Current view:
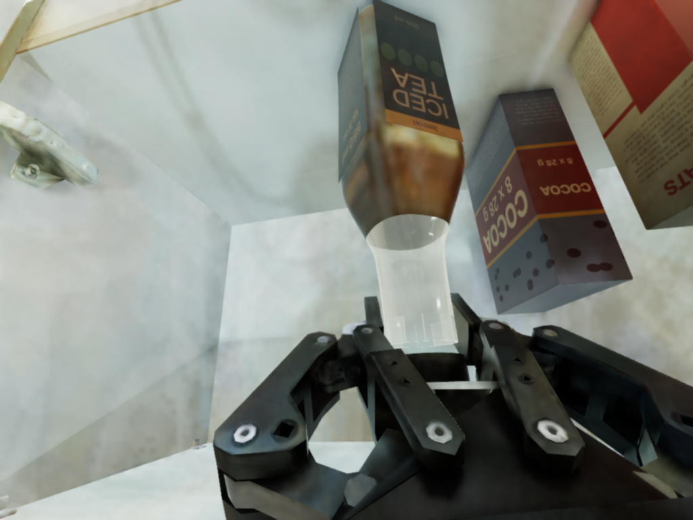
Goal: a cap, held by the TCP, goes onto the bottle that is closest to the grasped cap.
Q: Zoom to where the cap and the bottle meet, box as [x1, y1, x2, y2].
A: [370, 320, 490, 440]
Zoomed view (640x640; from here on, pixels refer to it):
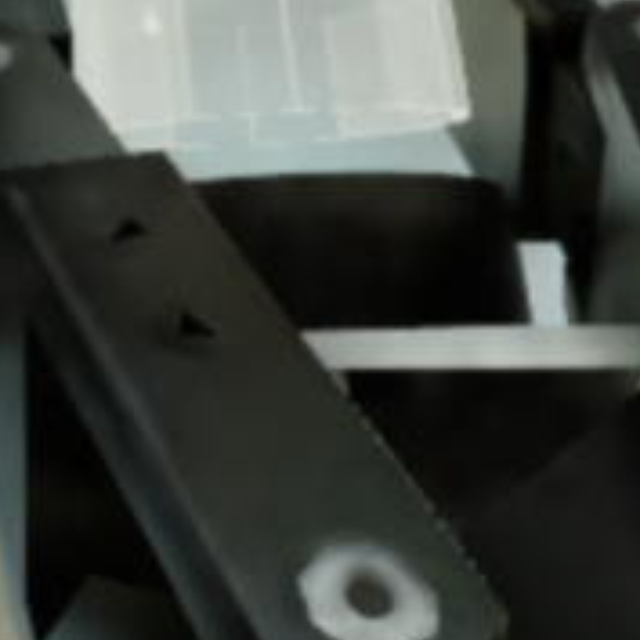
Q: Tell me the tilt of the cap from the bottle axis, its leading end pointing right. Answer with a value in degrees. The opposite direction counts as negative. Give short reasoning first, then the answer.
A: Leading end at (271, 203)
10 mm back along its center line: (286, 321)
If it were straight, that would be at (286, 321)
The difference has a component of 0.1 px left
At about 11.5 px/mm, that's 0.1 / 11.5 = 0.0 mm
Its back end leans asin(0.0 / 10) = 0° that way
Answer: 0
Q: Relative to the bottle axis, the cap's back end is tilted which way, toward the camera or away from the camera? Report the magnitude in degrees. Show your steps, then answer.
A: If it were straight, the cap would be seen about 88° from end-on
It's seen about 84° from end-on
Its back end leans 88 - 84 = 4° toward the camera, so its leading end points away from the camera
Answer: 4° toward
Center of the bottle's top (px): (273, 129)
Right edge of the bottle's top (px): (473, 117)
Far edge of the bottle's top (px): (274, 143)
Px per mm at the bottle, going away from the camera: 0.9
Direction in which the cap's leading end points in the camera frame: [-0.02, -0.90, 0.43]
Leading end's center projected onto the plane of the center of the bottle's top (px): (262, 131)
